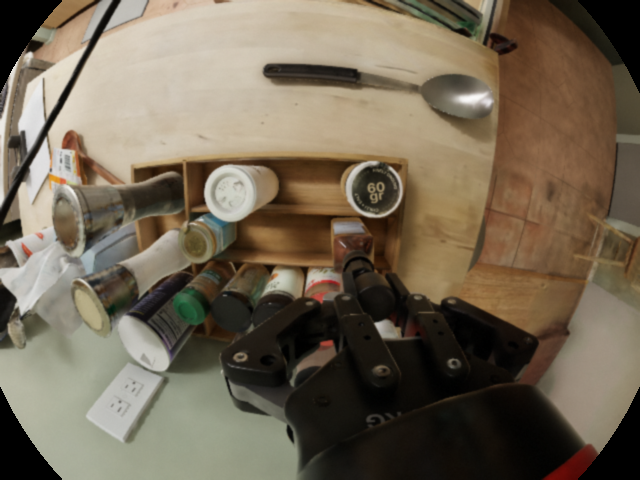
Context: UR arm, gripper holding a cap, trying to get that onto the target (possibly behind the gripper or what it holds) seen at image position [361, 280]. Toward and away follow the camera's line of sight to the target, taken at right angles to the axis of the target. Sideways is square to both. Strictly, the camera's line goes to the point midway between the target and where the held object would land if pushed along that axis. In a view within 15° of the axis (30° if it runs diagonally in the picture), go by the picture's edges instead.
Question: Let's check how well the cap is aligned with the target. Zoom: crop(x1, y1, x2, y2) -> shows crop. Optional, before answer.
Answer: crop(320, 240, 420, 340)
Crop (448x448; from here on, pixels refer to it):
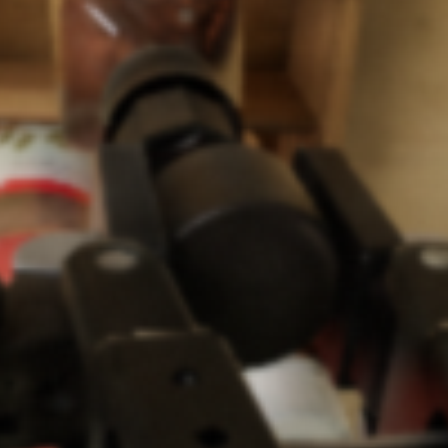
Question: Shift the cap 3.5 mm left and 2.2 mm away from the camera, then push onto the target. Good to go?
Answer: Yes. It's already straight, so go ahead.
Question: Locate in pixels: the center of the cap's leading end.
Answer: (222,222)
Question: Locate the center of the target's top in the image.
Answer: (184,180)
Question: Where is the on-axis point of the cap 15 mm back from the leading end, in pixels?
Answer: (240,273)
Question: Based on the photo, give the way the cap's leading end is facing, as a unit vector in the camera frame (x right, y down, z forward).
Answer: [0.02, -0.27, 0.96]
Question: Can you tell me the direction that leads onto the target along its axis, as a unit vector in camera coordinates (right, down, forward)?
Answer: [0.02, -0.28, 0.96]
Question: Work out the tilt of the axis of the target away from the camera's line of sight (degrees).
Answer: 27
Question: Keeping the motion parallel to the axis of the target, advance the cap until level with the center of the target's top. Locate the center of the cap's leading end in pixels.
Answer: (200,162)
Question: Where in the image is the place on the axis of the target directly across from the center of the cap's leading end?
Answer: (203,242)
